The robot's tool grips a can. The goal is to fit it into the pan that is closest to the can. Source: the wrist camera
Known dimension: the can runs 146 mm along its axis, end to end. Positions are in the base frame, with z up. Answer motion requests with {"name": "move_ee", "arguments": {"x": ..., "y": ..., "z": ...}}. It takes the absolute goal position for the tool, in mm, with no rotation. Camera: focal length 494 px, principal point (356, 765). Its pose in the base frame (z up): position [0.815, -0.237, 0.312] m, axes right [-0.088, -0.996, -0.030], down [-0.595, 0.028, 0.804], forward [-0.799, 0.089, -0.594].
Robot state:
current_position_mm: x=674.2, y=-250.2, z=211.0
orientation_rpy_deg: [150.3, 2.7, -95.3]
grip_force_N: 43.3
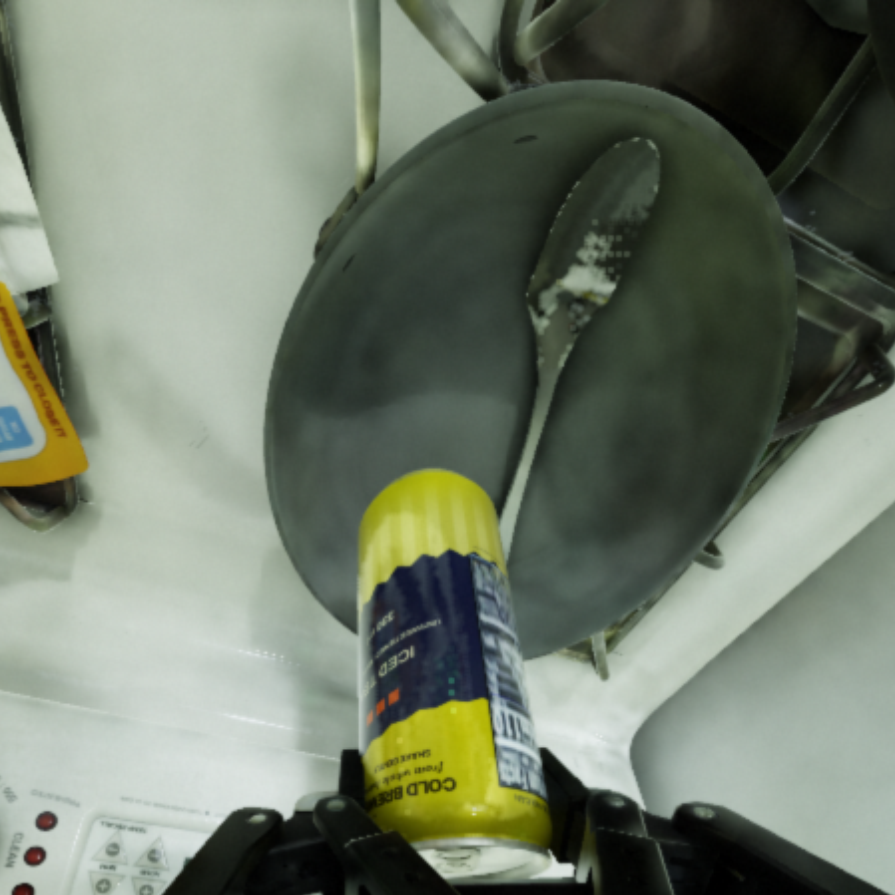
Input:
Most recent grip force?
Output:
43.3 N
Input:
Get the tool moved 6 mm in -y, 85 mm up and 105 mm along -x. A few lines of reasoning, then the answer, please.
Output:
Now at x=674.2, y=-250.2, z=211.0
Move by x=-105.0, y=-6.0, z=85.0
x: 674.2 - 105.0 = 569.2
y: -250.2 - 6.0 = -256.2
z: 211.0 + 85.0 = 296.0
Final answer: {"name": "move_ee", "arguments": {"x": 569.2, "y": -256.2, "z": 296.0}}
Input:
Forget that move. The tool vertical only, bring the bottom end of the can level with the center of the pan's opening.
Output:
{"name": "move_ee", "arguments": {"x": 674.2, "y": -250.2, "z": 189.3}}
